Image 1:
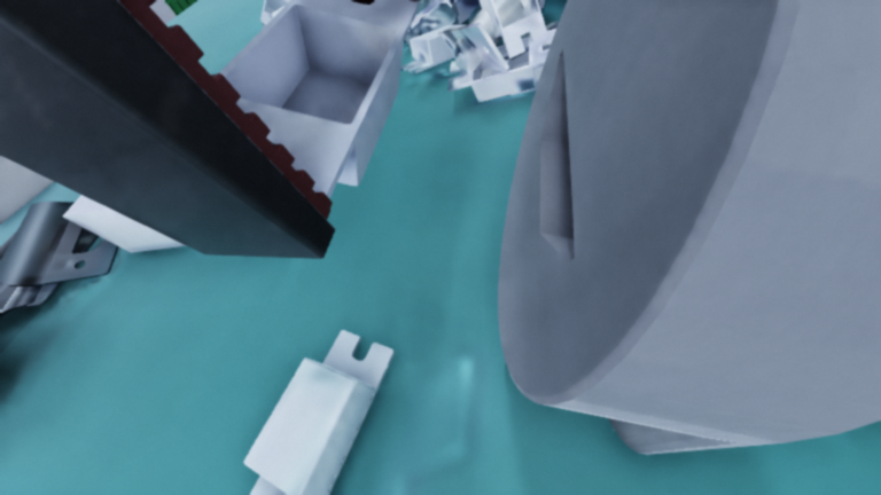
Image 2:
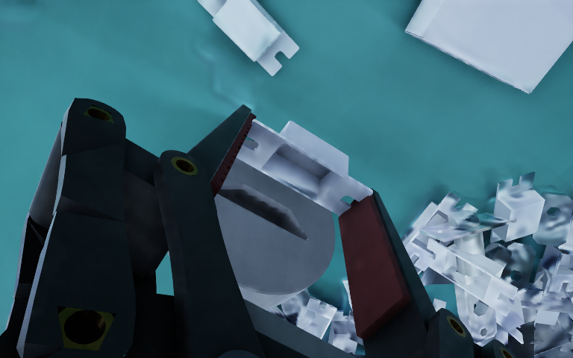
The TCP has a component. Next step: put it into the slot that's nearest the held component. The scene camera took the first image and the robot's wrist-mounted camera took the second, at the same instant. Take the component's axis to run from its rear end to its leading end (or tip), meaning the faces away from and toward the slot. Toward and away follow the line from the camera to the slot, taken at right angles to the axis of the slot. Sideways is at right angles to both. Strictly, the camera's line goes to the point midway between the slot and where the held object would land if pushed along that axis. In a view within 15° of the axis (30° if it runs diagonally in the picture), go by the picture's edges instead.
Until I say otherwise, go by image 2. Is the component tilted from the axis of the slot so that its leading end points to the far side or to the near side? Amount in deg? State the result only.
1 degree to the far side
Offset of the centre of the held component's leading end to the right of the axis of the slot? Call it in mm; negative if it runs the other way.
-0.4
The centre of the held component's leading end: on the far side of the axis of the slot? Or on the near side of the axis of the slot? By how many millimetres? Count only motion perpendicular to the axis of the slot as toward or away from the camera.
7.1 mm to the near side
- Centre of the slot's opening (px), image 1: [552, 154]
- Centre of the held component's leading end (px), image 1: [386, 105]
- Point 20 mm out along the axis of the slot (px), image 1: [463, 138]
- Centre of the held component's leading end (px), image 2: [290, 177]
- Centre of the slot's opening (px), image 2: [264, 206]
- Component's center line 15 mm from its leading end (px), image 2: [307, 159]
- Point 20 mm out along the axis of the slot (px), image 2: [281, 188]
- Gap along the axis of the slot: 36.3 mm
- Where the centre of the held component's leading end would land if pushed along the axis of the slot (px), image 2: [257, 213]
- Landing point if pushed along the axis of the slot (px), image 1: [565, 138]
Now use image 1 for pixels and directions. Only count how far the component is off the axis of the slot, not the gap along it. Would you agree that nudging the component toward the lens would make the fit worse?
Yes
